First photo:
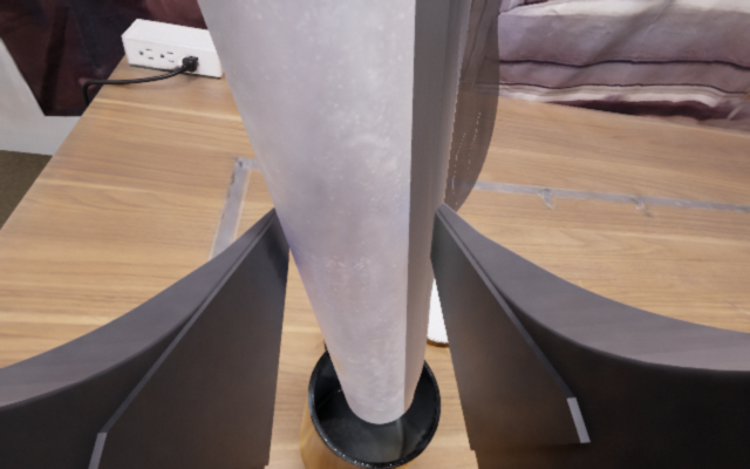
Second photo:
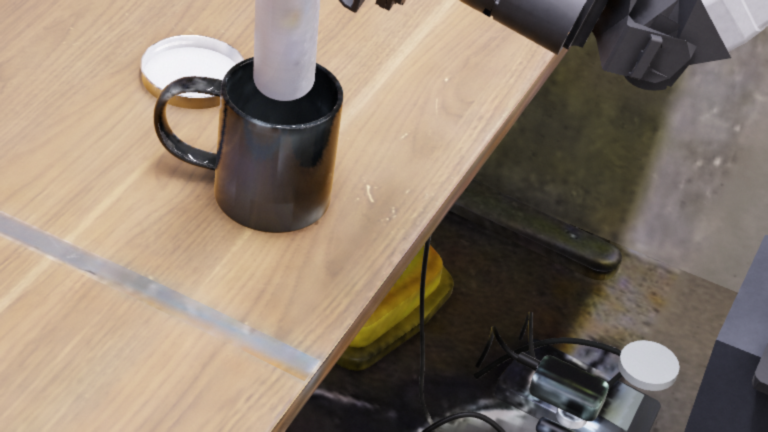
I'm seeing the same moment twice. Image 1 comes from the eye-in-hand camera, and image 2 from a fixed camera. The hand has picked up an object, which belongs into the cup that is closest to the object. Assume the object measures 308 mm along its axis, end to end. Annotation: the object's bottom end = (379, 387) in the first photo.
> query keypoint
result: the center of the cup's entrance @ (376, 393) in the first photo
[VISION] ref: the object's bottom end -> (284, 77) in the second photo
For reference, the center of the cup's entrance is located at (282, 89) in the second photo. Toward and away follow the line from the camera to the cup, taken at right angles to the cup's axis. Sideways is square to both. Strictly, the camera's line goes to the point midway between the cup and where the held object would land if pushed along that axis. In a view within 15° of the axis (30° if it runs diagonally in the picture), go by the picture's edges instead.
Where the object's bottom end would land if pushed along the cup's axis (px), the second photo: (282, 89)
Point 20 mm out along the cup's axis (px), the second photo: (284, 67)
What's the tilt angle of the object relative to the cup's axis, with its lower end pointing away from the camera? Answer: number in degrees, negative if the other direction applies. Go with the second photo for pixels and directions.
+14.1
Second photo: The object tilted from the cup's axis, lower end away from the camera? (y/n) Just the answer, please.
Yes
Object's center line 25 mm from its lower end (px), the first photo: (378, 374)
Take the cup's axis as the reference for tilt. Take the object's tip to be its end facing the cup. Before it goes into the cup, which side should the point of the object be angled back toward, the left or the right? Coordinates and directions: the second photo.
It should be angled back toward the left.
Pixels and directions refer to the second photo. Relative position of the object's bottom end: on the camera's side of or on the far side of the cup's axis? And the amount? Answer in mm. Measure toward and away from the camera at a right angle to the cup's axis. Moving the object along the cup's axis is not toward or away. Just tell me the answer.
0.1 mm to the far side
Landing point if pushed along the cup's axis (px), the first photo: (376, 393)
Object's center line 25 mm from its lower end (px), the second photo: (285, 55)
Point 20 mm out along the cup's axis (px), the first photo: (382, 381)
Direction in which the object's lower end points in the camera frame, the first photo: [0.04, 0.59, 0.80]
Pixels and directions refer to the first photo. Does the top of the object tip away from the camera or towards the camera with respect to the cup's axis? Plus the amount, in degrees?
10.6° towards
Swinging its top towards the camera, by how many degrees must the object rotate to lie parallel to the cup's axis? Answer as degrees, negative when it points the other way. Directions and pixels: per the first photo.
-10.6
